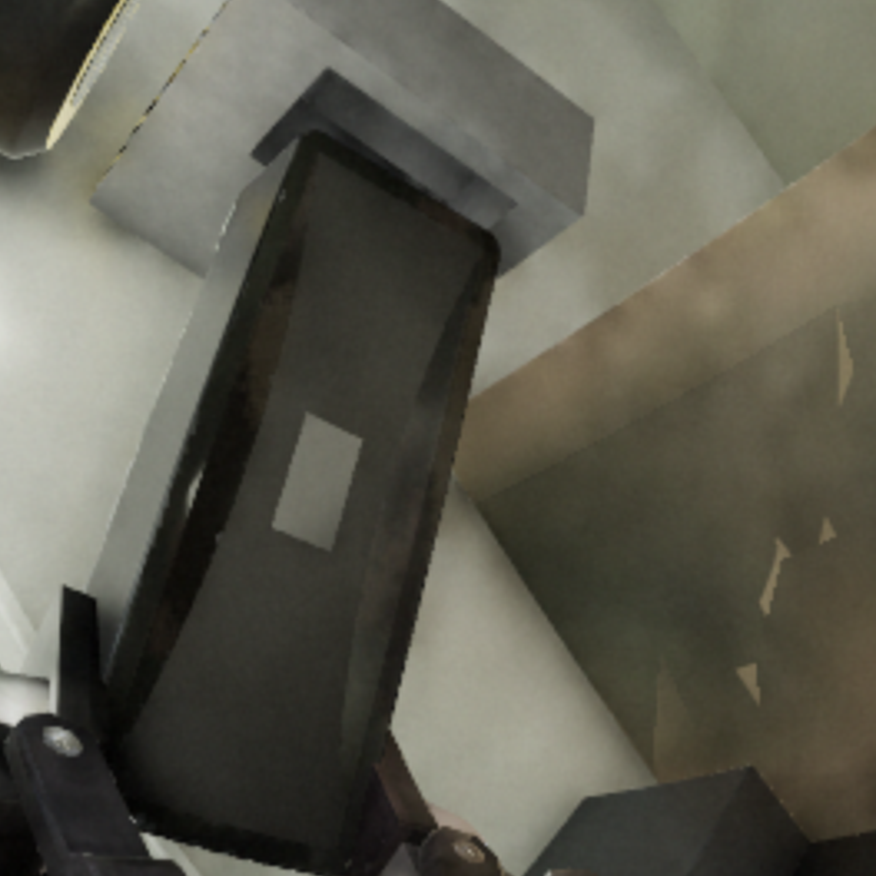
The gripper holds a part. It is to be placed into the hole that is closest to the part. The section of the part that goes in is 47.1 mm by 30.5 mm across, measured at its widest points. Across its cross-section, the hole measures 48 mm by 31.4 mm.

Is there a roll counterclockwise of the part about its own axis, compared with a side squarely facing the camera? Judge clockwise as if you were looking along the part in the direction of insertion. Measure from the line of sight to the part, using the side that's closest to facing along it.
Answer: No
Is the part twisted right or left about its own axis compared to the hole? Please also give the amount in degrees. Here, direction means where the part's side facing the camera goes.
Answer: 0 degrees
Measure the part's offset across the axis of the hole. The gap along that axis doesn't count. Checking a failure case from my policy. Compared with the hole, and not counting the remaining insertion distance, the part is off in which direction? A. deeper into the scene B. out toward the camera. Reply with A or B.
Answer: A
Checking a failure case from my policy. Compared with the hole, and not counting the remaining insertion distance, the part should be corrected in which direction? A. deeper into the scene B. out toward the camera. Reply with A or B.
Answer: B
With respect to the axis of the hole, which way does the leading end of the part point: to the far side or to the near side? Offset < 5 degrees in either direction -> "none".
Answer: Near side
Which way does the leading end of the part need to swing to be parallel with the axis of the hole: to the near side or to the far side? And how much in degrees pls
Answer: Far side, 12 degrees
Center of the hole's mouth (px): (381, 179)
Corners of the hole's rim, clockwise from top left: (326, 65), (519, 204), (428, 276), (247, 154)
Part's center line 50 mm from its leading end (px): (298, 435)
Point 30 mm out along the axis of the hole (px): (344, 285)
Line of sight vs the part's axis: 57 degrees
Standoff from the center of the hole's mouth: 6 mm
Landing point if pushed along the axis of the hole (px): (376, 191)
